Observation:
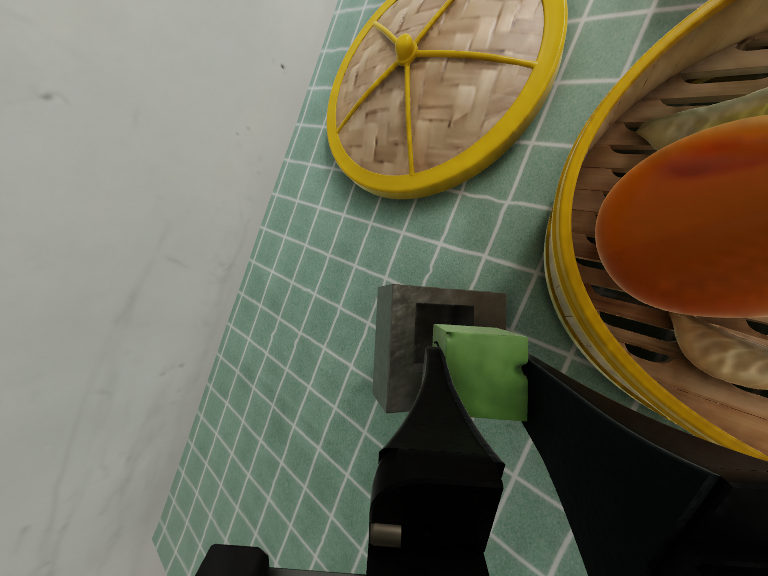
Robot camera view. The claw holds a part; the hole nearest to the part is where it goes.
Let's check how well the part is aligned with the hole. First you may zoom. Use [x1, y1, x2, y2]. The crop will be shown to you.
[370, 250, 550, 430]
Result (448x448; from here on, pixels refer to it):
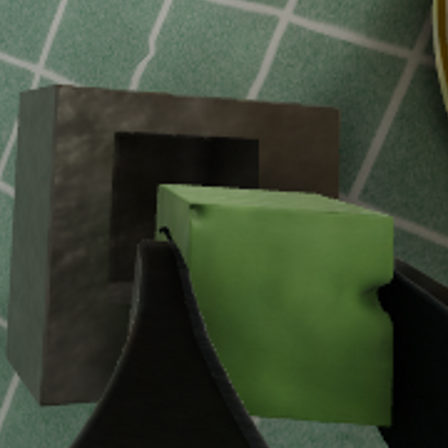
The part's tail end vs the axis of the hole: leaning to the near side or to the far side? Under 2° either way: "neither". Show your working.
If it were straight, the part would be seen about 37° from end-on
It's seen about 21° from end-on
Its tail end leans 37 - 21 = 16° to the near side, so its leading end points to the far side
Answer: near side
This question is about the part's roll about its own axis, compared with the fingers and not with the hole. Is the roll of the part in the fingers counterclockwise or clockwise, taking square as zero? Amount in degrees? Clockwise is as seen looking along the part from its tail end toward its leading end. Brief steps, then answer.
Across its leading end, its midline runs from [229, 350] to [237, 188]
Square in the fingers, that would run from [230, 350] to [236, 188]
So it's rolled about 1° clockwise
Answer: clockwise, 1°
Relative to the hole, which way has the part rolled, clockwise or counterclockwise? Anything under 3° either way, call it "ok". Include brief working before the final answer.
Across its leading end, its midline runs from [229, 350] to [237, 188]
Matched to the hole, that would run from [230, 350] to [236, 188]
So it's rolled about 0°
Answer: ok
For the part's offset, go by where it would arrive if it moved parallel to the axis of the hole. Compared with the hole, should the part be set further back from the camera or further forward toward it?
Further forward
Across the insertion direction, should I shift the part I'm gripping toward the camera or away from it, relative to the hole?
I should shift it toward the camera.
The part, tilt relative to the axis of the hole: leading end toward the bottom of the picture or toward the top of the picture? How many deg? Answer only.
up, 6°
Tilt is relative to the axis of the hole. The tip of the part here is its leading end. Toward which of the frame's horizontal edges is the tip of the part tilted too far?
Toward the top edge
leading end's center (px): [233, 268]
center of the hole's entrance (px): [187, 218]
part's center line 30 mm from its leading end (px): [290, 312]
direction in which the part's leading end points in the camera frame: [0.01, 0.05, 1.00]
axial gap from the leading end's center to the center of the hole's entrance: 8.2 mm
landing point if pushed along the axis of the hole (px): [211, 260]
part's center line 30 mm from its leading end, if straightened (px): [341, 308]
